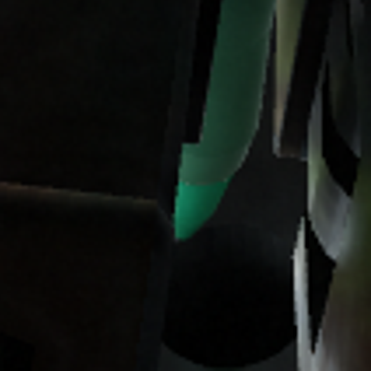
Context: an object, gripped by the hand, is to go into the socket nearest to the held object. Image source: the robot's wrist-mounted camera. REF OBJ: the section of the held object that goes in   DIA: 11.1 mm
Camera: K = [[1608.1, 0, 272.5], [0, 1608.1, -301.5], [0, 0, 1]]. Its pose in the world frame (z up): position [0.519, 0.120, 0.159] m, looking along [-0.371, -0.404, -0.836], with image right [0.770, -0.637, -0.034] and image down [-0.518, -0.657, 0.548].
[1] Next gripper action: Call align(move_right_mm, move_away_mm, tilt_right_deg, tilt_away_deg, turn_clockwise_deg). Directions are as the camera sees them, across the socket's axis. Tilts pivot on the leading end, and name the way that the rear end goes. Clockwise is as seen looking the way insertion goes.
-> align(4.2, -5.9, -9, -1, 0)

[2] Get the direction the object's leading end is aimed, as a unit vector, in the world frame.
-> [-0.74, -0.68, 0.04]

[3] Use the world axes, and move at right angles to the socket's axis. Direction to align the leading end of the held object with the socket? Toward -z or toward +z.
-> +z

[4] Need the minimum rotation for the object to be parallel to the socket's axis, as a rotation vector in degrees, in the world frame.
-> [2, -1, 9]
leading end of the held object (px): (182, 232)
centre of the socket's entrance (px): (229, 293)
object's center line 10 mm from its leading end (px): (193, 163)
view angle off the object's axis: 40.6°
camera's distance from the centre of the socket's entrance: 17.1 cm
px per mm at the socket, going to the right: 10.1
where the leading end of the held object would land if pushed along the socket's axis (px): (183, 247)
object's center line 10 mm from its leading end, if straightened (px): (177, 165)
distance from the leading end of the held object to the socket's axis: 7.3 mm
